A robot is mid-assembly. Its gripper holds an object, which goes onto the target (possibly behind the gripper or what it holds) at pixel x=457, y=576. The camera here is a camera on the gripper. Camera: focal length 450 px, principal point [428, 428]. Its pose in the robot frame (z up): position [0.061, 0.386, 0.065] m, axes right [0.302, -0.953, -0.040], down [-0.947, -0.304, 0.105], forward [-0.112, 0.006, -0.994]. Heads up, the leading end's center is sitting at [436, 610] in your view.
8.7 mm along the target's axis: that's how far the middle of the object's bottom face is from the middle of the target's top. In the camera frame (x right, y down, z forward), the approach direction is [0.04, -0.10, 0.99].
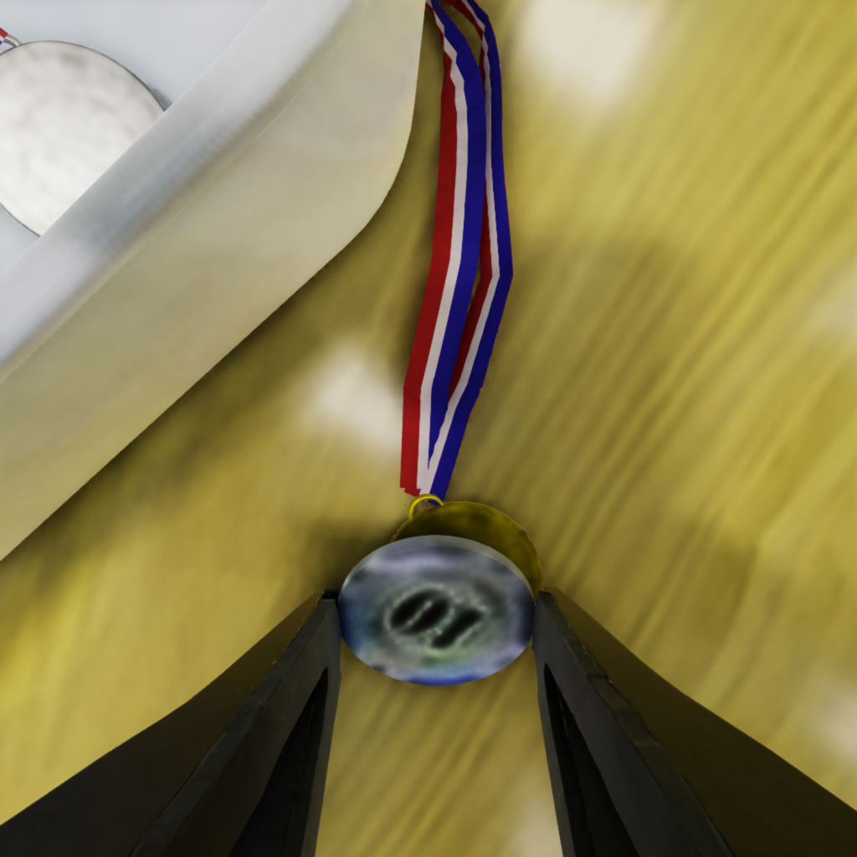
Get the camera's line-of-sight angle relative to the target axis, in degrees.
24°
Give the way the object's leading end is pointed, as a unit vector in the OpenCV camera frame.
[0.02, -0.45, 0.89]
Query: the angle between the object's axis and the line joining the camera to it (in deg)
49°
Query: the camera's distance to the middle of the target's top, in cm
10.7 cm
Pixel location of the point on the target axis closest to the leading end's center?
[458, 594]
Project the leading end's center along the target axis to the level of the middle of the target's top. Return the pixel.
[437, 590]
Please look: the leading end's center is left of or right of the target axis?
left
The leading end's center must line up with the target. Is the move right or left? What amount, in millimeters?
right, 4.6 mm
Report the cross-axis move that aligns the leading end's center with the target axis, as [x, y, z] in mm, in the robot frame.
[4.6, -3.3, 0.0]
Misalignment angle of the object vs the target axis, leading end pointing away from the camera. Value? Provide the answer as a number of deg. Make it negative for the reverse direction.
-21
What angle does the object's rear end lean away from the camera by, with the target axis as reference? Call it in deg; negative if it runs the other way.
21
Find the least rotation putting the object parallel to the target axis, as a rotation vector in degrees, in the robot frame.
[-7, 19, 0]
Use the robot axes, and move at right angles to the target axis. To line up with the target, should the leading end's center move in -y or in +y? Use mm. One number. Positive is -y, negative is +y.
3.3
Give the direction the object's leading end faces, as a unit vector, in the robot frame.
[0.33, 0.12, -0.94]
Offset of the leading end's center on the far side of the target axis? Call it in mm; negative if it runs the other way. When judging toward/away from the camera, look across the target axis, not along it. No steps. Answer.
3.4
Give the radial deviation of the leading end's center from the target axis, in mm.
5.7 mm
